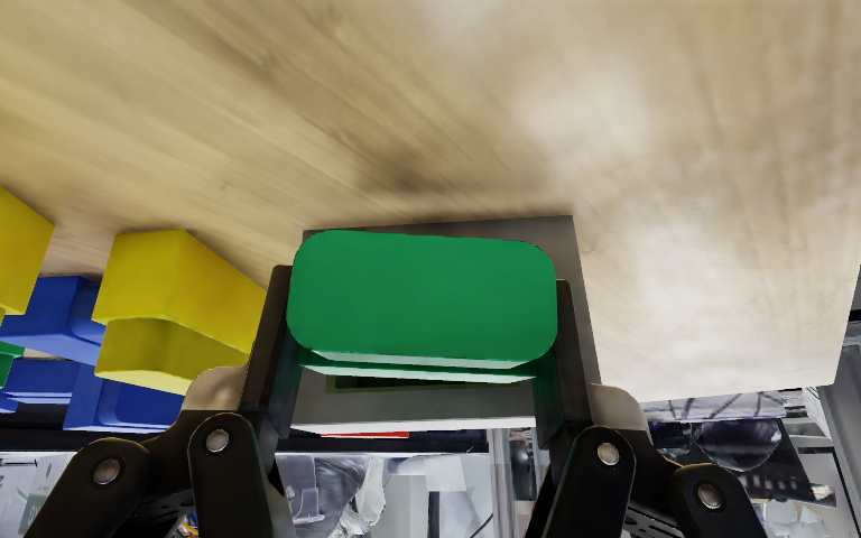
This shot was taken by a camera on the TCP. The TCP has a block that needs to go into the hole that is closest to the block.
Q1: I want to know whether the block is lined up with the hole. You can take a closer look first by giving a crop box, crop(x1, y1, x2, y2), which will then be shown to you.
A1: crop(190, 130, 570, 510)
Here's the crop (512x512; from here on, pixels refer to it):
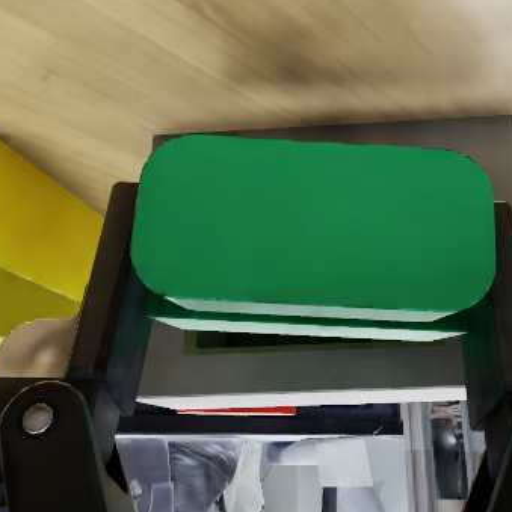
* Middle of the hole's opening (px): (312, 285)
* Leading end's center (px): (309, 272)
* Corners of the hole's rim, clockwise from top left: (201, 236), (422, 226), (432, 339), (195, 348)
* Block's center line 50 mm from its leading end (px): (315, 230)
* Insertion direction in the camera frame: [0.07, 0.39, 0.92]
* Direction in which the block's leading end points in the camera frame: [-0.04, 0.29, 0.96]
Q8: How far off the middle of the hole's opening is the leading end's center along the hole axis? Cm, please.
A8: Hard to tell when looking along the axis: about 1.20 to 3.00 cm. A side view would help.
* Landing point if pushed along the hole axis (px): (314, 286)
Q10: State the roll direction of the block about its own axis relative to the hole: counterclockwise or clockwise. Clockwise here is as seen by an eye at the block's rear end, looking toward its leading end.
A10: Clockwise
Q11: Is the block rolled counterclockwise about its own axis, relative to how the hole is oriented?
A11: No
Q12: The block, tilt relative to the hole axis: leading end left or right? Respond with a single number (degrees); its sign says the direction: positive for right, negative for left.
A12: -6.3
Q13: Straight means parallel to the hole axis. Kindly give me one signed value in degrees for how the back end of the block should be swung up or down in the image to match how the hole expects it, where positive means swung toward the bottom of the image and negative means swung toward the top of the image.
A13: -6.7°
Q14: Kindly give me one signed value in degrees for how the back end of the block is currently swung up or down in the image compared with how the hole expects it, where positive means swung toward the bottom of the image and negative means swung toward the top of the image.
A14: +6.7°
